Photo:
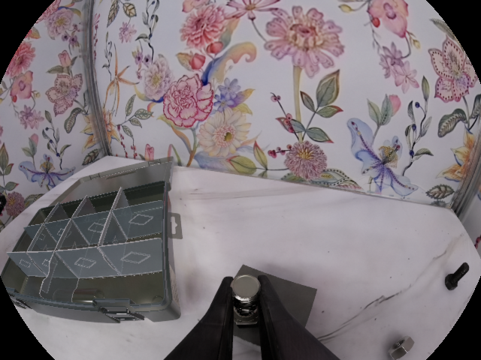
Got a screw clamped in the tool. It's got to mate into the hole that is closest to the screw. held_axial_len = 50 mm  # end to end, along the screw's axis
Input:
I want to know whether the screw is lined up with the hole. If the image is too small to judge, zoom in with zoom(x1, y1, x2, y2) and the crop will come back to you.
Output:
zoom(200, 250, 300, 350)
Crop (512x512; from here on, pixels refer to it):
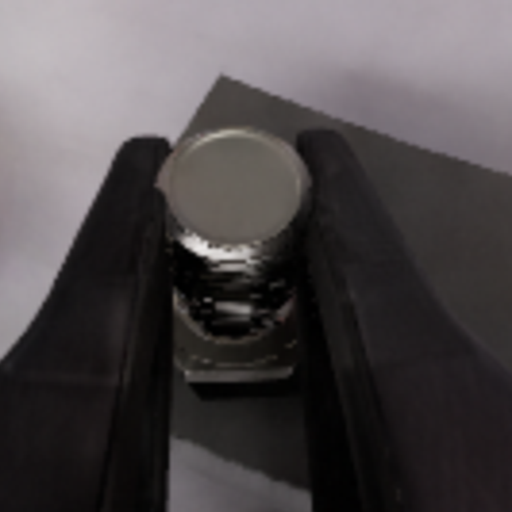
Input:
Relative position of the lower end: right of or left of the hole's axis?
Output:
left
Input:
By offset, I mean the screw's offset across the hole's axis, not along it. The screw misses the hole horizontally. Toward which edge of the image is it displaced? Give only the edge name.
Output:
left
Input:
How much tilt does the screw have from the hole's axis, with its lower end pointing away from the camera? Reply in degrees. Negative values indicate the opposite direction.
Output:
4
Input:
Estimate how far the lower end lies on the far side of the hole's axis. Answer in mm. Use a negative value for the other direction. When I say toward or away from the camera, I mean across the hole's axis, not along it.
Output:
0.0
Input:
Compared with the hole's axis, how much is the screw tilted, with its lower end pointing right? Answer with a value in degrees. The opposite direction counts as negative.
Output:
-1
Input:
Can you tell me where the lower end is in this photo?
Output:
(234, 307)
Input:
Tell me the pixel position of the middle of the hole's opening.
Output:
(251, 315)
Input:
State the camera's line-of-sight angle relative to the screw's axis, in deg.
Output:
14 deg
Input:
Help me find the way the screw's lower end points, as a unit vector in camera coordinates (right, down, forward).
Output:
[0.02, 0.83, 0.56]
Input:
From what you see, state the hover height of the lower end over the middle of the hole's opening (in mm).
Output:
4.3 mm
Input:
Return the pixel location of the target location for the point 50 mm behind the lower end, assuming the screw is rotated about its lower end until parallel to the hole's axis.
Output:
(225, 158)
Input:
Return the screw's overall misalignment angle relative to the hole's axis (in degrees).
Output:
4 deg
